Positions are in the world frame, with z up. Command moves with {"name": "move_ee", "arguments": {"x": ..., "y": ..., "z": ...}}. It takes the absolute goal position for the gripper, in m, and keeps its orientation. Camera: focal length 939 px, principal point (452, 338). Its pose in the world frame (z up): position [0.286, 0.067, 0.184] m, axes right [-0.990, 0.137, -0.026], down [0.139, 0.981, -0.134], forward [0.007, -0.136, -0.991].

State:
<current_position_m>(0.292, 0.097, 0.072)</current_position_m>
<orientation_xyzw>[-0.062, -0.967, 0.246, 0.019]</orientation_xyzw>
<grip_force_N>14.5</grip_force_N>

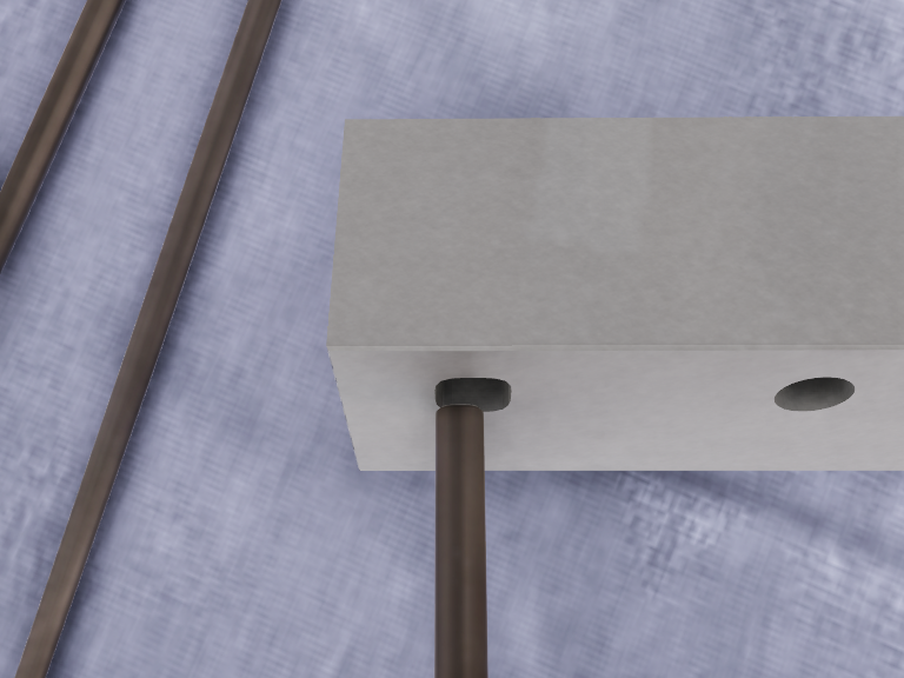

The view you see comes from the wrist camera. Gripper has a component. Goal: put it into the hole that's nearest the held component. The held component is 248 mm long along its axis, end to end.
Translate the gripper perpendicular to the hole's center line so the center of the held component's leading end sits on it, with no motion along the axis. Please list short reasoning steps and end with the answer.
Now at (0.292, 0.097, 0.072)
Move by (-0.002, 0.000, 0.002)
x: 0.292 - 0.002 = 0.290
y: 0.097 + 0.000 = 0.097
z: 0.072 + 0.002 = 0.074
Answer: {"name": "move_ee", "arguments": {"x": 0.290, "y": 0.097, "z": 0.074}}
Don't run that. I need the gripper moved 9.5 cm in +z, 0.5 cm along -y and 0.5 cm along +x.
{"name": "move_ee", "arguments": {"x": 0.297, "y": 0.092, "z": 0.167}}
